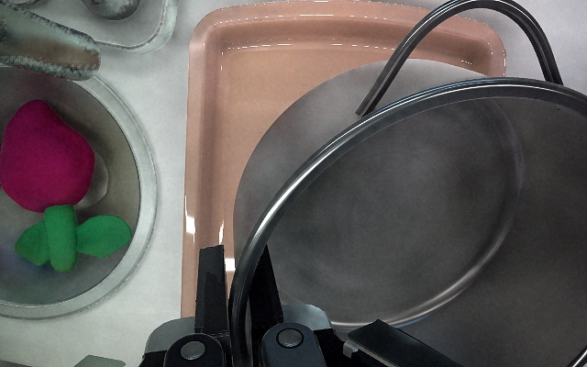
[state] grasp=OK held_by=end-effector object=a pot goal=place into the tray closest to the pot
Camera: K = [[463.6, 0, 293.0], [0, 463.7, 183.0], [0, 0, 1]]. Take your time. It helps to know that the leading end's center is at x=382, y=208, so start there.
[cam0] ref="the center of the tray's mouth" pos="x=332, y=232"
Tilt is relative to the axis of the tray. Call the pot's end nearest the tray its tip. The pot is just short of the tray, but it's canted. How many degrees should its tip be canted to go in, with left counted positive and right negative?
-13°

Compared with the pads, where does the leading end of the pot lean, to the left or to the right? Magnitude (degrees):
left, 2°

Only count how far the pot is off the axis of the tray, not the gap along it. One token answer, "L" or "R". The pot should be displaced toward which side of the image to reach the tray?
L

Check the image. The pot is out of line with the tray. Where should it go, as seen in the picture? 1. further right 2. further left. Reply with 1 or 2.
2

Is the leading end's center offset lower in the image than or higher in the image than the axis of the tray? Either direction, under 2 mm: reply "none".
higher

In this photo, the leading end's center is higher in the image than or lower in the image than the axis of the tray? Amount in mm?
higher, 23 mm

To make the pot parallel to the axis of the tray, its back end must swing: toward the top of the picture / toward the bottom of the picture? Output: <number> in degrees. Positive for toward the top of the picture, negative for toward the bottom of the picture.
17

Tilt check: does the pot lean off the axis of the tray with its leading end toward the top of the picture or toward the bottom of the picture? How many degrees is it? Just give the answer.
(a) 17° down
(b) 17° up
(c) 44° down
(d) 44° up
b
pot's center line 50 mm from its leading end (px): x=445, y=292
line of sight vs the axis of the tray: 14°
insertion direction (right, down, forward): [0.05, -0.14, 0.99]
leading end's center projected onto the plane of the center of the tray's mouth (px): x=367, y=187
